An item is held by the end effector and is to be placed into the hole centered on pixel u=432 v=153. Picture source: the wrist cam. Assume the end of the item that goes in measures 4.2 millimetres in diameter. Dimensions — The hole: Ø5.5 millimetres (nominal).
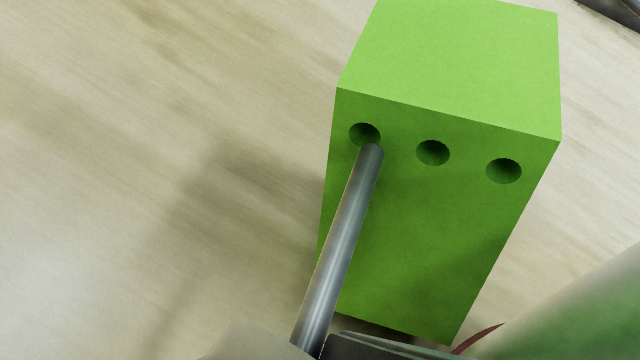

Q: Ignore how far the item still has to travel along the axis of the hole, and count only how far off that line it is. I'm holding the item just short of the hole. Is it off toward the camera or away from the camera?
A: It's off away from the camera.
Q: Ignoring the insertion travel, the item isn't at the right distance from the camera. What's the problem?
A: It's too far from the camera.
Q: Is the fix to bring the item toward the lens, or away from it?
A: Toward the lens, 2 mm.
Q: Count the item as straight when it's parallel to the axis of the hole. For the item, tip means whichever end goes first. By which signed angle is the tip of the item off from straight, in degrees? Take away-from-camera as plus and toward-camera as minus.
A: -4°
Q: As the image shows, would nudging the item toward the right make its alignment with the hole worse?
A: No
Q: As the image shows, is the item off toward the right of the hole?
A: No
